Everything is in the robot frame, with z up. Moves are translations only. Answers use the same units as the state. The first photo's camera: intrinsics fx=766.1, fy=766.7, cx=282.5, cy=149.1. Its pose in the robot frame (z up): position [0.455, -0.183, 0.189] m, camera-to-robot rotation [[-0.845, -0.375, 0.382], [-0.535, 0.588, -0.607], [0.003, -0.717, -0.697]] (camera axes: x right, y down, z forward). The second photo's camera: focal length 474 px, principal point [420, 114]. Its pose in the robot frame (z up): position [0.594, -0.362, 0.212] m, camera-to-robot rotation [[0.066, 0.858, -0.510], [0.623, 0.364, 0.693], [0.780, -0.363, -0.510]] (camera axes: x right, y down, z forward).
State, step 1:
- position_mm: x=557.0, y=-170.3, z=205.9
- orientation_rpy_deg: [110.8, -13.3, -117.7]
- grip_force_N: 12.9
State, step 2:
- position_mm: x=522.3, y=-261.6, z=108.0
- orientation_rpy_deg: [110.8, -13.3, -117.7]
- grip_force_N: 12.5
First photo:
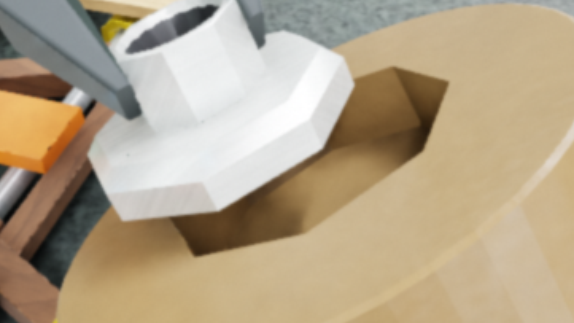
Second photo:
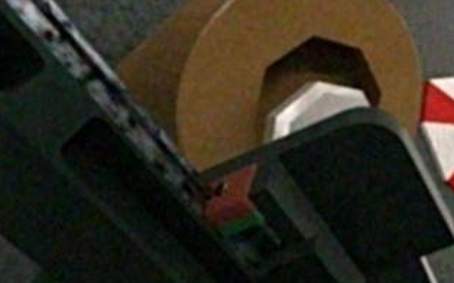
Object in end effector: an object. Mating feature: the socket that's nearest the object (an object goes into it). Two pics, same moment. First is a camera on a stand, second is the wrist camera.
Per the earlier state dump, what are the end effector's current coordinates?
x=522.3, y=-261.6, z=108.0

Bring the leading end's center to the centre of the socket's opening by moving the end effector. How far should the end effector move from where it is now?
x=-15.3, y=-1.8, z=2.2

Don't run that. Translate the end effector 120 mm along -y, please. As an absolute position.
x=522.3, y=-381.6, z=108.0

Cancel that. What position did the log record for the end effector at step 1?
x=557.0, y=-170.3, z=205.9
